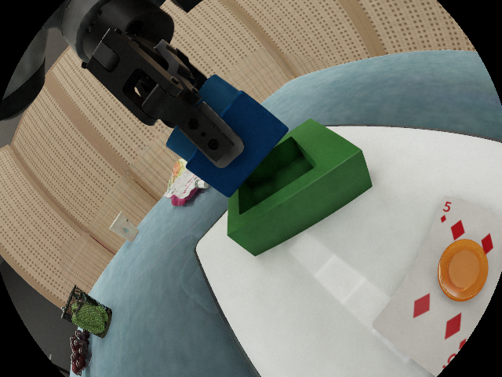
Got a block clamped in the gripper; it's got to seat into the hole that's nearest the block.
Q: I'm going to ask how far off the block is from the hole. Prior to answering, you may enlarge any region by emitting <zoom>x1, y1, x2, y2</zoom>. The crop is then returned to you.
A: <zoom>190, 90, 380, 280</zoom>
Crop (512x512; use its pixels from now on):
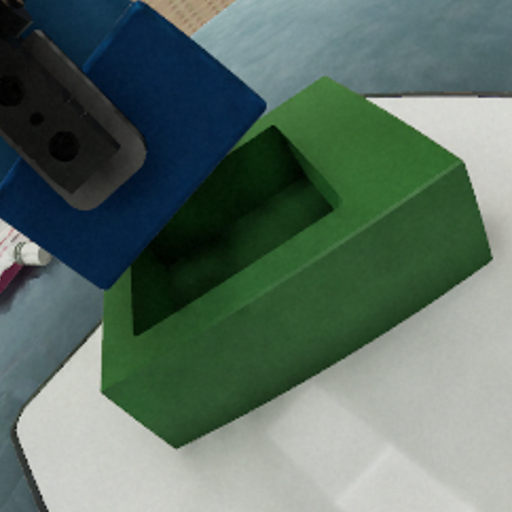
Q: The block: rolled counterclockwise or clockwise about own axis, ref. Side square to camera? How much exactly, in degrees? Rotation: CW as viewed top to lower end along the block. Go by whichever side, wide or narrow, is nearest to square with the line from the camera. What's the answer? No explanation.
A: Clockwise, 12°
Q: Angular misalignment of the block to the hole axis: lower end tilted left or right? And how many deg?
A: Right, 13°
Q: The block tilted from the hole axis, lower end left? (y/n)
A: No
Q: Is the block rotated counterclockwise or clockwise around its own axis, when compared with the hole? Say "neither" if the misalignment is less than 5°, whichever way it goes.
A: neither
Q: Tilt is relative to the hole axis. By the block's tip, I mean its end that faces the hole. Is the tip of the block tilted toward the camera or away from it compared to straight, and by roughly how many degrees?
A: Toward the camera, 10°
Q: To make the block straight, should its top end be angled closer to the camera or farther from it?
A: It should be angled closer to the camera.
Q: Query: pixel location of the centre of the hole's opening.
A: [214, 214]
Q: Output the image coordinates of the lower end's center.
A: [181, 171]
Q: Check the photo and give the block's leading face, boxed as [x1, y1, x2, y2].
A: [106, 80, 271, 296]
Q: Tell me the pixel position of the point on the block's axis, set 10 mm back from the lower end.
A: [154, 150]
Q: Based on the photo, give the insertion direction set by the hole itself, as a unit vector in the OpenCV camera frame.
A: [0.59, 0.65, 0.47]
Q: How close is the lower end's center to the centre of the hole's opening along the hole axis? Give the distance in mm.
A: 18 mm
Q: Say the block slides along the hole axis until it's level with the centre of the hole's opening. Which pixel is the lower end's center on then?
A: [215, 214]
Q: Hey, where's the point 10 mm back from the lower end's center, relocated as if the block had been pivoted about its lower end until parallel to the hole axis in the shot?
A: [161, 146]
